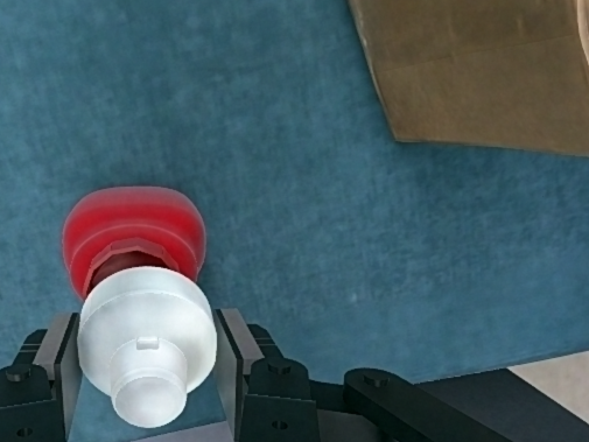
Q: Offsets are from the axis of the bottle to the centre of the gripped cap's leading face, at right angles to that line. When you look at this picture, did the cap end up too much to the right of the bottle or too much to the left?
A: right
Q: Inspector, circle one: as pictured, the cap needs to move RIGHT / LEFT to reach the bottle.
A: Left
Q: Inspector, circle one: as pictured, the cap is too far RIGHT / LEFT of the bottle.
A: Right
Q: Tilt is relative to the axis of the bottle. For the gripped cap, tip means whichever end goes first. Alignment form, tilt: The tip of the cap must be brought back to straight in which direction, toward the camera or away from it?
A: The tip must be brought back 12° away from the camera.
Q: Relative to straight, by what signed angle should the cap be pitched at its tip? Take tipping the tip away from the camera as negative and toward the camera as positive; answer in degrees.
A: -12°
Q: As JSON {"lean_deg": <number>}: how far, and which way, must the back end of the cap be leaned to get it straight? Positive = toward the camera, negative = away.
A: {"lean_deg": 12}
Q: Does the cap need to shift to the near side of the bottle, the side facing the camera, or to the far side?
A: near
